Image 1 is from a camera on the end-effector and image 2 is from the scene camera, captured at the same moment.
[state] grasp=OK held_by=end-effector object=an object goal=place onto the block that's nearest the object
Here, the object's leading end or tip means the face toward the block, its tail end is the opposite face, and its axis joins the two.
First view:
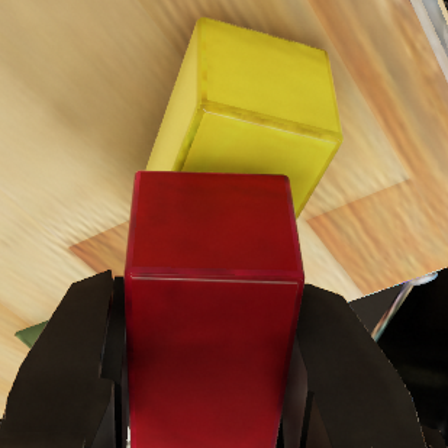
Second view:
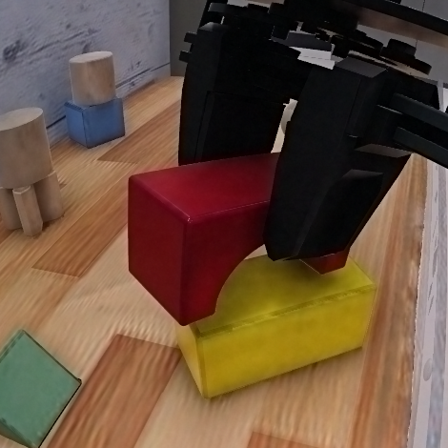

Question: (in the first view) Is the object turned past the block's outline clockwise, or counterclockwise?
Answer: counterclockwise

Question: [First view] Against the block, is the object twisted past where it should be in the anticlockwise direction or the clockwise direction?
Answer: anticlockwise

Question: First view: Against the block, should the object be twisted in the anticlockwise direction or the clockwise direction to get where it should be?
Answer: clockwise

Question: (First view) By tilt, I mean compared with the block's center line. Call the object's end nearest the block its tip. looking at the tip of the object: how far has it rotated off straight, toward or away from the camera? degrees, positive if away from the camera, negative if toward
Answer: +8.4°

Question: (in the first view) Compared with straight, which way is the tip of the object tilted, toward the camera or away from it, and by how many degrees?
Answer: Away from the camera, 8.4°

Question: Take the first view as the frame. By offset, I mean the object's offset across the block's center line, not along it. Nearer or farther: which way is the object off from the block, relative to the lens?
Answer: Farther

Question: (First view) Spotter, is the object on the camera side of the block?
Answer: No

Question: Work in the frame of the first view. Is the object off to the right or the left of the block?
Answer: It's off to the left.

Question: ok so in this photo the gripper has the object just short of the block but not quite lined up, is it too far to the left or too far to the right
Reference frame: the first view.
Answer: too far to the left
